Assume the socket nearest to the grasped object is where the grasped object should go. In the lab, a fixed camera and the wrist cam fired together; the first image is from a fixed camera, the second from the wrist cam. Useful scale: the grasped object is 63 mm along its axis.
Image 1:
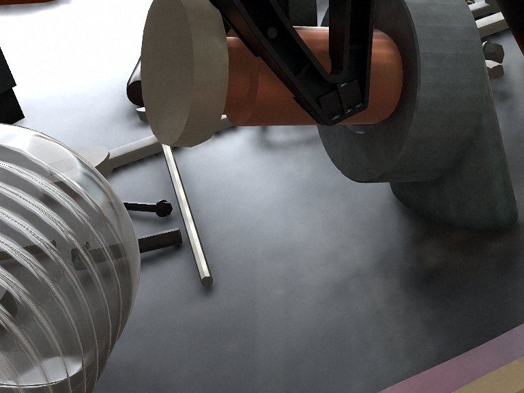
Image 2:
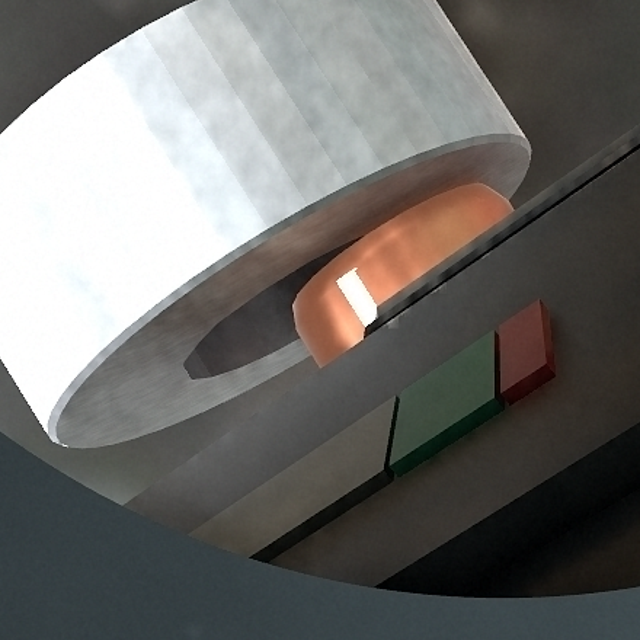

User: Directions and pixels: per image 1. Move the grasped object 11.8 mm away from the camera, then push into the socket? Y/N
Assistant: Yes. It's already straight, so go ahead.
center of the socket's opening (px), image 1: (360, 79)
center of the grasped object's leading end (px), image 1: (379, 76)
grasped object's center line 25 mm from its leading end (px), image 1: (298, 76)
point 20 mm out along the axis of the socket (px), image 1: (298, 78)
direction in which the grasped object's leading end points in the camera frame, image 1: [0.91, -0.04, 0.42]
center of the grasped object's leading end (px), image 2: (391, 249)
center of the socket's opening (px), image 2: (305, 303)
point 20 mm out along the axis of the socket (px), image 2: (403, 458)
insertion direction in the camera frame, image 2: [-0.54, -0.84, 0.06]
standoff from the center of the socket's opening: 1.1 mm
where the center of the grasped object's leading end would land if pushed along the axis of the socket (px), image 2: (386, 241)
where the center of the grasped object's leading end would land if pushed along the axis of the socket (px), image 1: (382, 76)
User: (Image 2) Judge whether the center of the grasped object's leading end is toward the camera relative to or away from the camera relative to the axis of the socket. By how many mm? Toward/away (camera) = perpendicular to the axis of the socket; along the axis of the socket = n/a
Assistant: toward, 4.8 mm
